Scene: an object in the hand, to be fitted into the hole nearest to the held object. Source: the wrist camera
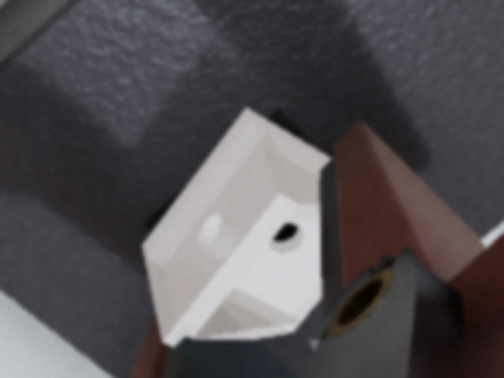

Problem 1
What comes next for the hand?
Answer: Roll the object 13 degrees clockwise, as seen from its tail end. Move the object 3.5 mm farther from the camera. Then guide it straight in.
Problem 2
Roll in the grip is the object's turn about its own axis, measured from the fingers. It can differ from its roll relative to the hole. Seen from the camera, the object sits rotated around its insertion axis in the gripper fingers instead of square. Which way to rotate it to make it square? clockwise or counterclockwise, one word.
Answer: clockwise
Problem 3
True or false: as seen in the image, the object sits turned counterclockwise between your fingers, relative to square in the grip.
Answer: True
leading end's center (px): (268, 219)
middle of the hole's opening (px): (269, 223)
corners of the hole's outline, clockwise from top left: (141, 223), (278, 107), (392, 223), (261, 328)
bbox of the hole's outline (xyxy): [141, 107, 392, 328]
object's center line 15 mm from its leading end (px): (293, 289)
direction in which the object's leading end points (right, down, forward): [-0.21, -0.53, 0.82]
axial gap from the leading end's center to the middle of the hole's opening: 4.5 mm
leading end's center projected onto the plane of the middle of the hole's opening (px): (261, 201)
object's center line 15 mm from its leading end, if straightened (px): (293, 288)
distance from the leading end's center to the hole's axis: 3.5 mm
